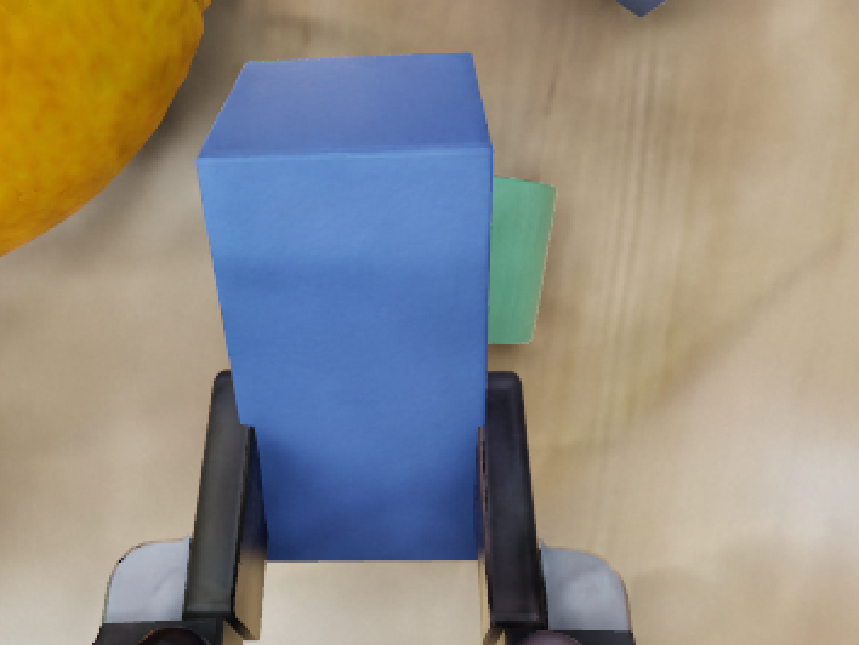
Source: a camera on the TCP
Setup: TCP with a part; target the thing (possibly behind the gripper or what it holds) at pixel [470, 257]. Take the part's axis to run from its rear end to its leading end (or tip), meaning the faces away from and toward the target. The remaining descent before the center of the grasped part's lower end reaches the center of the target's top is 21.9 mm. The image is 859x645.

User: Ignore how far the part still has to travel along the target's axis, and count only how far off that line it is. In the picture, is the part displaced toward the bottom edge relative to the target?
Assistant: No

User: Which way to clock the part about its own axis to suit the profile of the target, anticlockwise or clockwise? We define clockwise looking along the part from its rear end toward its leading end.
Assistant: clockwise

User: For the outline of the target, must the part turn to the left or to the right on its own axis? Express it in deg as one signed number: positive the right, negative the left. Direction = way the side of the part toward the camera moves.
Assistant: +10

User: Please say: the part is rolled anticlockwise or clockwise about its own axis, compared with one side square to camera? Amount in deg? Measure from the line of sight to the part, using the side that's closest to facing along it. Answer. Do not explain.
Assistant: 6° anticlockwise

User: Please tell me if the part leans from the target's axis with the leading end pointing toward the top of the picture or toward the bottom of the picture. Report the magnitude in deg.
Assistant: 27° up

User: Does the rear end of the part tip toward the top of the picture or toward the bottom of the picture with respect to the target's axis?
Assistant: down

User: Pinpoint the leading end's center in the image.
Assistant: [369, 255]

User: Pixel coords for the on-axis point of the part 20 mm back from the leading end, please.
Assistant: [365, 318]

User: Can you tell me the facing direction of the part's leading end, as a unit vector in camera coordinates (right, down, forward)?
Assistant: [0.04, -0.53, 0.85]

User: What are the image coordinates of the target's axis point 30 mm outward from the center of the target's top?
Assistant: [490, 269]

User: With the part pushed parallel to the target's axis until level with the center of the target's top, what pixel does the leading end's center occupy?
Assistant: [370, 248]

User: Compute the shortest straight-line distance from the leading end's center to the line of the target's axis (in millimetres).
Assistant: 21.1
